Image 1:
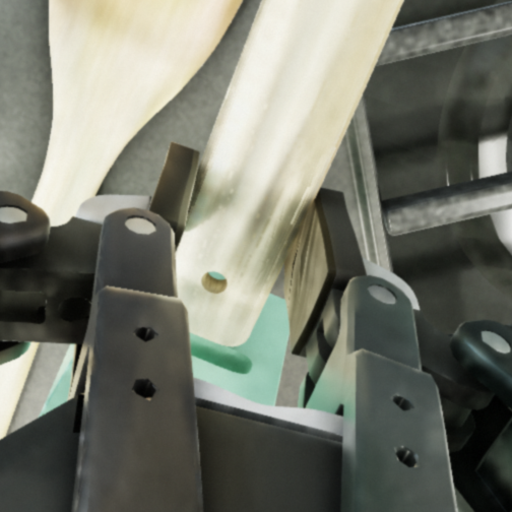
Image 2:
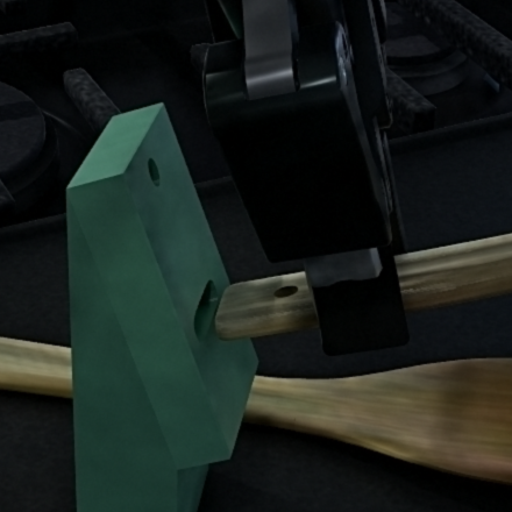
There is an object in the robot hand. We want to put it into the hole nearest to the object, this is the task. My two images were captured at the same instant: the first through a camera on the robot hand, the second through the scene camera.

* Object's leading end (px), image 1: (195, 327)
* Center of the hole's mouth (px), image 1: (201, 347)
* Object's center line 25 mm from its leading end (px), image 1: (224, 255)
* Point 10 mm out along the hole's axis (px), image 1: (213, 321)
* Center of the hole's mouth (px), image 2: (205, 310)
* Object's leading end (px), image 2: (222, 313)
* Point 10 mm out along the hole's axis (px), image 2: (242, 301)
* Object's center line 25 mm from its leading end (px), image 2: (315, 292)
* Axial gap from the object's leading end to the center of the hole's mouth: 2.7 mm
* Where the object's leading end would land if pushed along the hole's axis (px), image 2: (212, 315)
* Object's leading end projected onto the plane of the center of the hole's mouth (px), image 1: (192, 333)
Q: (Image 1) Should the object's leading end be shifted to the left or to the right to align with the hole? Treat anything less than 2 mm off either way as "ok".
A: Right
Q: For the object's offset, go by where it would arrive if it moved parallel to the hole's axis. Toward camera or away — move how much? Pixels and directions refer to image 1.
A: 3.2 mm toward the camera.
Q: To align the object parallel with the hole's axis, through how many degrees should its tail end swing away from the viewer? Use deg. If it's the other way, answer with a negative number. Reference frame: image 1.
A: -1
